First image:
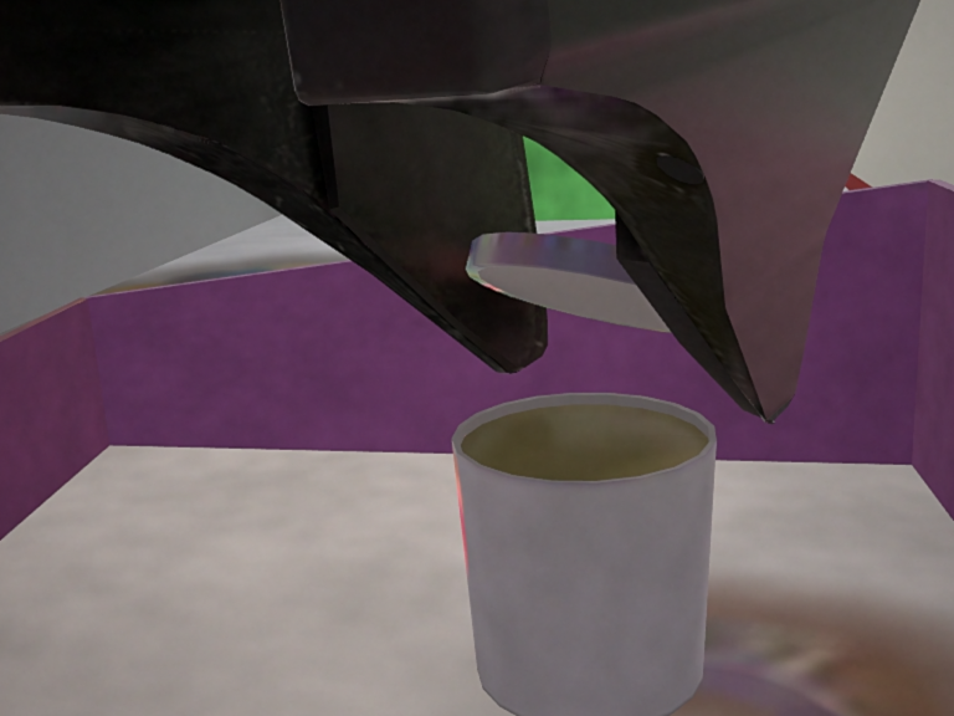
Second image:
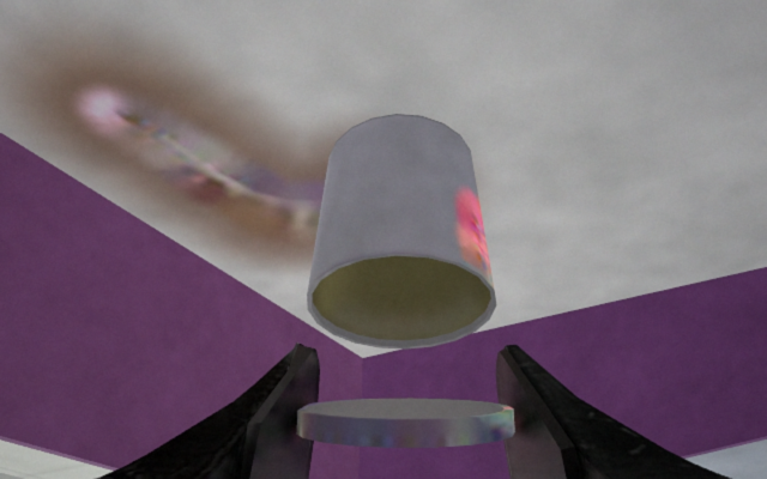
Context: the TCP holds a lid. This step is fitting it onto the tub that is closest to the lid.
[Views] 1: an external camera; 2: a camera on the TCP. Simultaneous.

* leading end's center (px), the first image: (604, 301)
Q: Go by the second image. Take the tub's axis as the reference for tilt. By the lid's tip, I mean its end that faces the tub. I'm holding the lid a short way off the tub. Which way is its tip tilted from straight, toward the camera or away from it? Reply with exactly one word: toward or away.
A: toward
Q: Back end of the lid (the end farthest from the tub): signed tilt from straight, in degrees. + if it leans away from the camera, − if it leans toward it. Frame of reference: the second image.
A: 25.6°
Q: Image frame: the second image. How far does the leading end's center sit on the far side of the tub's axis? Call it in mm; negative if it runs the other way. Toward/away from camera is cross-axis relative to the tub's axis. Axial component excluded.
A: 8.5
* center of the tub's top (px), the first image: (582, 432)
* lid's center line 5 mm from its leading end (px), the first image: (610, 273)
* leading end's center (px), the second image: (404, 407)
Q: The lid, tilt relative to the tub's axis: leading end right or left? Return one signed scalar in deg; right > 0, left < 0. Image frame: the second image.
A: -0.1
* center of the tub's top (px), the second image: (401, 307)
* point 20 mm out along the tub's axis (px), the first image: (579, 316)
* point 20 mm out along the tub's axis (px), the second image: (401, 390)
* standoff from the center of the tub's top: 20.6 mm
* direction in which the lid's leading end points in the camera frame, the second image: [0.00, -0.98, 0.19]
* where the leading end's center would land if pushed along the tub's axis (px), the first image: (606, 417)
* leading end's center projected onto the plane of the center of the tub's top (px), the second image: (403, 324)
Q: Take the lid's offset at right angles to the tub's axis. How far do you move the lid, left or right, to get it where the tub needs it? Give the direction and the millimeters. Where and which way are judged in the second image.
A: 0.6 mm left
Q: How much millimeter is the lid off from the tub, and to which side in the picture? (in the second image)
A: 0.6 mm to the right
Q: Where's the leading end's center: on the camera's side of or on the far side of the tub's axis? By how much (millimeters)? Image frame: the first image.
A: far side, 7.5 mm
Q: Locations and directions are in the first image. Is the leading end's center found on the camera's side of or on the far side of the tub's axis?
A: far side
